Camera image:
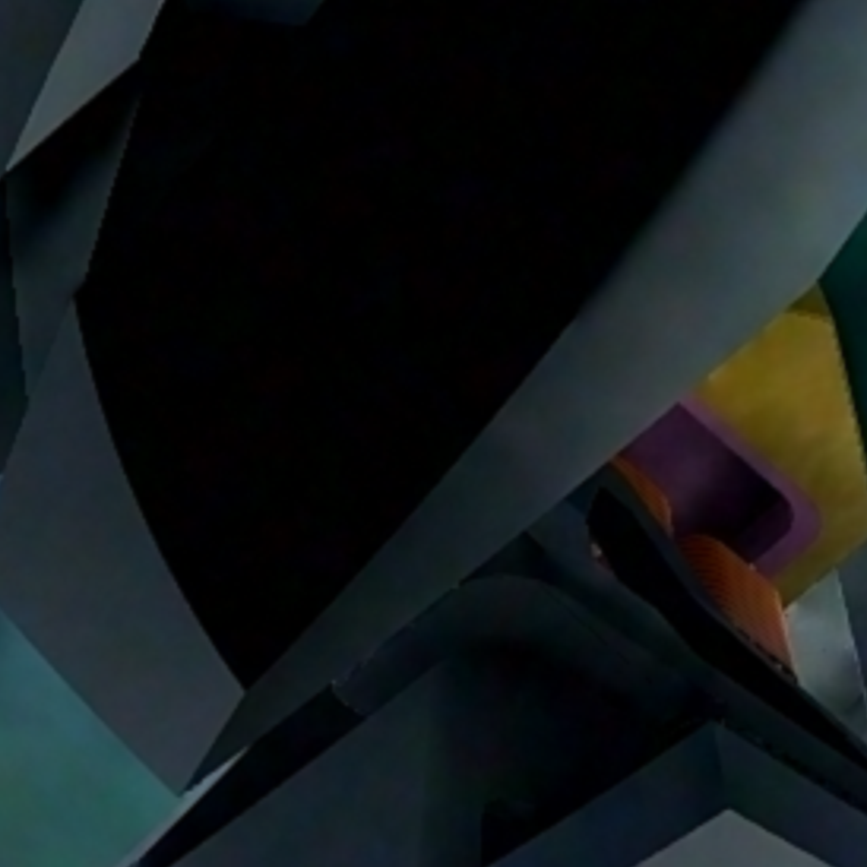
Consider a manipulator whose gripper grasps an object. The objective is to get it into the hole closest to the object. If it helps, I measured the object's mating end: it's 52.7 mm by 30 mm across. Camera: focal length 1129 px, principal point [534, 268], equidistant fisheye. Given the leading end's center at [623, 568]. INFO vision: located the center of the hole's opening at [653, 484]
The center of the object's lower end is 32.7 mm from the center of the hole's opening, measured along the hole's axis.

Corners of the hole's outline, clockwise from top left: [495, 448], [607, 339], [808, 516], [694, 610]
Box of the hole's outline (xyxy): [495, 339, 808, 610]
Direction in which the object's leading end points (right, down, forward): [0.03, -0.37, 0.93]
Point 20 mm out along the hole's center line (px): [653, 539]
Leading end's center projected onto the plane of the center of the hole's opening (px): [628, 473]
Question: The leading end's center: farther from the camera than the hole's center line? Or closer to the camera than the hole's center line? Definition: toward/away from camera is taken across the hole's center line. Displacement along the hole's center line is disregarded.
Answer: Closer
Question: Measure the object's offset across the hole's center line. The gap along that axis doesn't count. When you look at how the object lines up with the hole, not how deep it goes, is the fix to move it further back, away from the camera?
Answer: Yes
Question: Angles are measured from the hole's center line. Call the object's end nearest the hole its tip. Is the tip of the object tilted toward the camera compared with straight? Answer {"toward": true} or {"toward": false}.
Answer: {"toward": true}
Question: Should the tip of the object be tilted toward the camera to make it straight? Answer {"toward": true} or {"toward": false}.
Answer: {"toward": false}
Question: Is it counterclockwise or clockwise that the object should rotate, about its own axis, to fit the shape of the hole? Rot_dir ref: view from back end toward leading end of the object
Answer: Counterclockwise
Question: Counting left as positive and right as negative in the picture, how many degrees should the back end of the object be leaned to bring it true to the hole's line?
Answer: 4°
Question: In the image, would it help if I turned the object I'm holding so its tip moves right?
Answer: Yes
